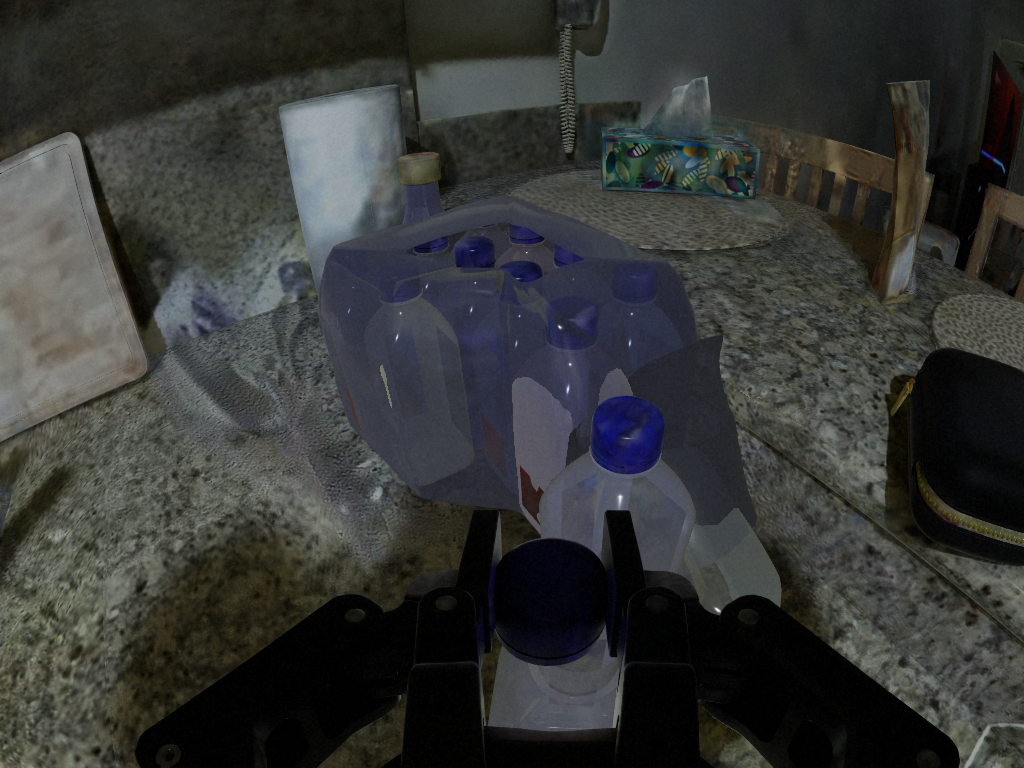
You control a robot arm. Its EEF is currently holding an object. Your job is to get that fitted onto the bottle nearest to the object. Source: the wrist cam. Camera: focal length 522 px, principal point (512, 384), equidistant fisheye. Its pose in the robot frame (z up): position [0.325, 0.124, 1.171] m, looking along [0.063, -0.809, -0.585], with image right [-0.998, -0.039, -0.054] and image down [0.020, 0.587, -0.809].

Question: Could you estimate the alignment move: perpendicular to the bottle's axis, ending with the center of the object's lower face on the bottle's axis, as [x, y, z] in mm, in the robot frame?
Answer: [-8.9, 0.7, 0.0]
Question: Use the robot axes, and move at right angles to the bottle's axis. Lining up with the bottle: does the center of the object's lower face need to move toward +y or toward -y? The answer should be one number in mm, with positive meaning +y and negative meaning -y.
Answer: 0.7
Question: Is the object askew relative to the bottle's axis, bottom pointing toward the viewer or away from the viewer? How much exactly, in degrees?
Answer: 6.5 deg toward
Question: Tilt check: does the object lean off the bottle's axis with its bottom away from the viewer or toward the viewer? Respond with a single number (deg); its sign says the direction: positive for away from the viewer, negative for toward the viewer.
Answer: -6.5
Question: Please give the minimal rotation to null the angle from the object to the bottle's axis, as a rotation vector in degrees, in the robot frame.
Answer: [-7, 0, 0]
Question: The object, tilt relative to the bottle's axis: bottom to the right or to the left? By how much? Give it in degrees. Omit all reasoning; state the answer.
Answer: 0.6 deg right
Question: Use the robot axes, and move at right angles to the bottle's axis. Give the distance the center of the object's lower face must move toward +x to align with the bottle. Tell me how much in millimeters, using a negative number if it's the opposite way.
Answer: -8.9
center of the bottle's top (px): (581, 631)
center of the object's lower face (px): (549, 619)
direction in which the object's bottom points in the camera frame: [0.05, 0.87, 0.49]
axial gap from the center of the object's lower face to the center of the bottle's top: 6.8 mm
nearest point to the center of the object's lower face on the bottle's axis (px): (582, 620)
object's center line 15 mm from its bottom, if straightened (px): (550, 591)
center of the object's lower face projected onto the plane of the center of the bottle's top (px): (549, 630)
